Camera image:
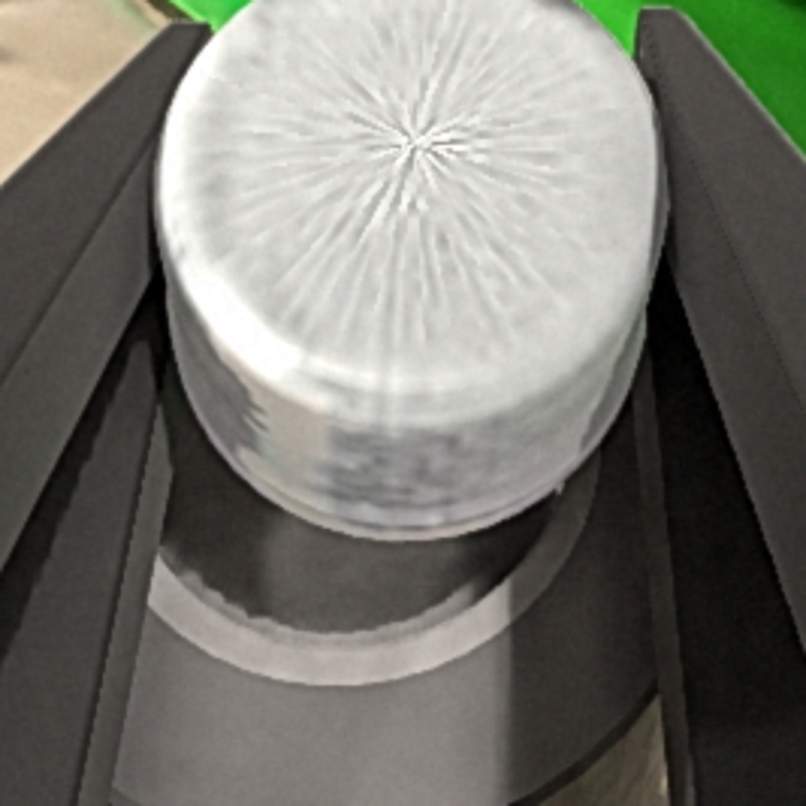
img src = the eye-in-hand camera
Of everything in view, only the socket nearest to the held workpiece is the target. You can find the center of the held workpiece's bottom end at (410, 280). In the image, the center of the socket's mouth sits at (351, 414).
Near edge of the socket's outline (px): (340, 647)
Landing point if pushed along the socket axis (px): (403, 450)

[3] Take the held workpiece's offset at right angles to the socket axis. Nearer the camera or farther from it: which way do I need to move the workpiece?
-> Farther from it.

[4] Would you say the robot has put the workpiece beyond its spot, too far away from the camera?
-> No

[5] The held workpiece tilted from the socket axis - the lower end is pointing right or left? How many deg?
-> 1° right

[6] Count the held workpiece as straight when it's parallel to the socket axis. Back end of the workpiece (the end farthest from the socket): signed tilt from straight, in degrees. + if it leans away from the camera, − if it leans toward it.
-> -13°
